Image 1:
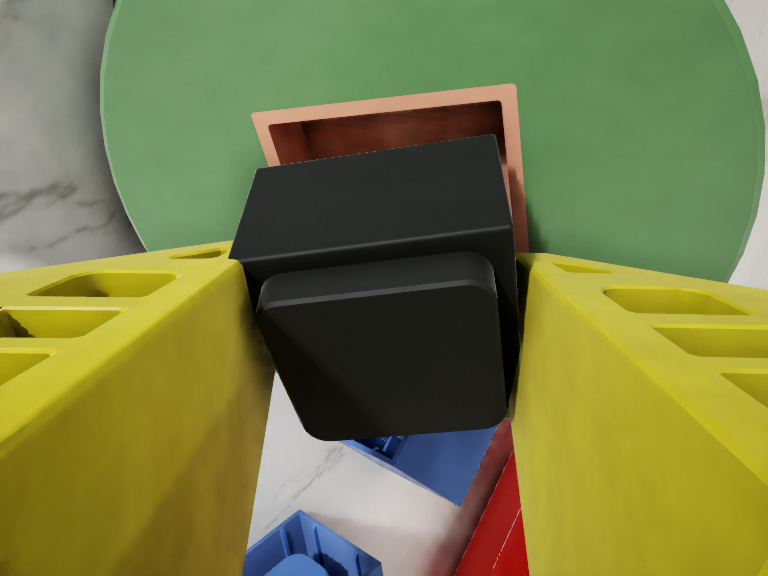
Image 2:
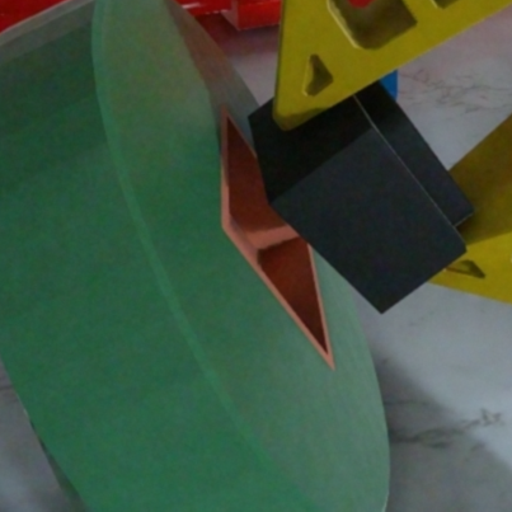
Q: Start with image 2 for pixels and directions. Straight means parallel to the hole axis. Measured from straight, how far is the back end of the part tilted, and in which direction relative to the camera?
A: 2°, toward the camera
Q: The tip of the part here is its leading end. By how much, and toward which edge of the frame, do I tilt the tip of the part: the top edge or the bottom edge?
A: 11° toward the top edge
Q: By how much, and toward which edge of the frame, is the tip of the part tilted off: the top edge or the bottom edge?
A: 11° toward the bottom edge
